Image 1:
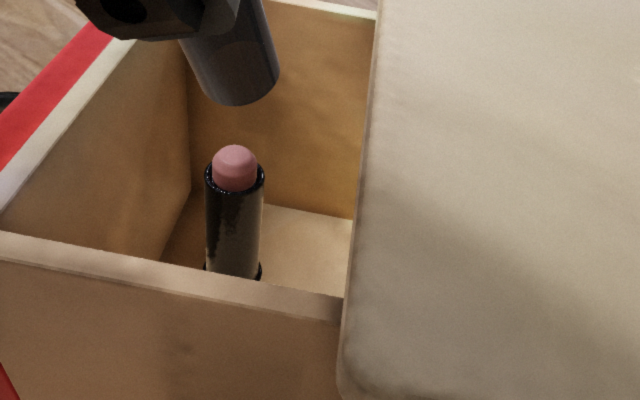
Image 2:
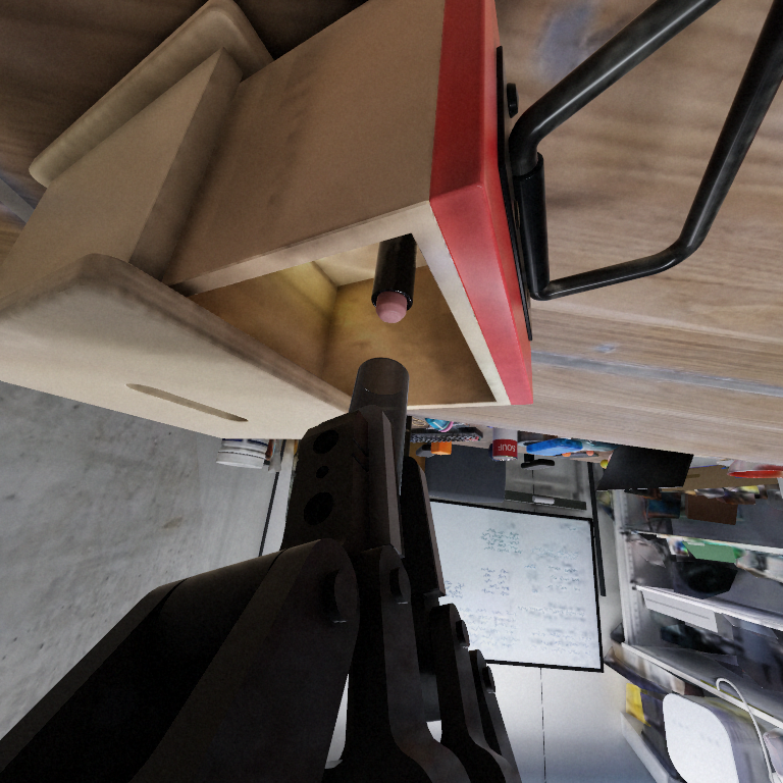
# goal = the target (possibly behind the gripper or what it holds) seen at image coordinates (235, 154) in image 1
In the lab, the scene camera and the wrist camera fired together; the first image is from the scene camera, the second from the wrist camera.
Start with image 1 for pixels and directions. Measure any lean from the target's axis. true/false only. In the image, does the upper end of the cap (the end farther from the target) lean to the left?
true

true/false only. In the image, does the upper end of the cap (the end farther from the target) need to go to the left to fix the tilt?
false

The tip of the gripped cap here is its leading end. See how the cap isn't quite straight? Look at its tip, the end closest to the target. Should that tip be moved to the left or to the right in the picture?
Left

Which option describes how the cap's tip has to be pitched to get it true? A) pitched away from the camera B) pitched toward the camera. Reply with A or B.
B

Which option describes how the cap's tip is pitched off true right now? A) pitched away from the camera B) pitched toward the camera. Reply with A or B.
A

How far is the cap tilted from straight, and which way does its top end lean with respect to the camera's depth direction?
20 degrees, top end toward the camera
